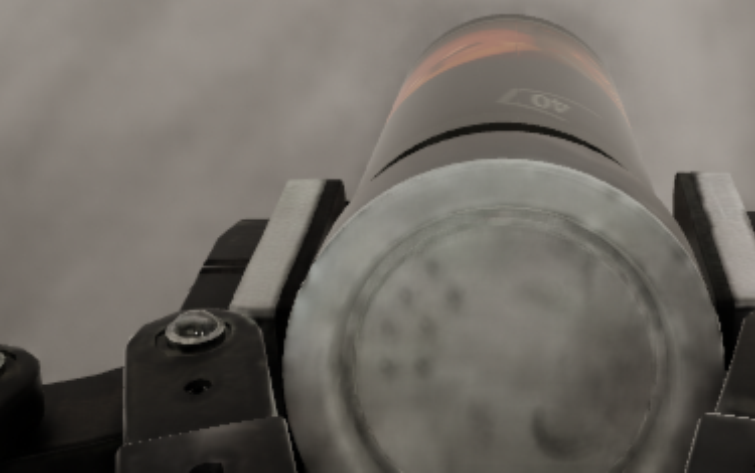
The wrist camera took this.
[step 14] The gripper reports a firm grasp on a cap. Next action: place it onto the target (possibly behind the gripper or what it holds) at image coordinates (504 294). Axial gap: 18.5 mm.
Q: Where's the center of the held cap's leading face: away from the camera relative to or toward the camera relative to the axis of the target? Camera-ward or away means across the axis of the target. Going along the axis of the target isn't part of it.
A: Toward
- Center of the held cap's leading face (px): (506, 328)
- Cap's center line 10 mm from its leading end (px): (504, 367)
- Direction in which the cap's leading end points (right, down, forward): [-0.01, -0.12, 0.99]
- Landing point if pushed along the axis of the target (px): (508, 265)
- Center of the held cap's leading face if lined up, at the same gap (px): (502, 360)
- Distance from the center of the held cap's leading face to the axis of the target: 3.4 mm
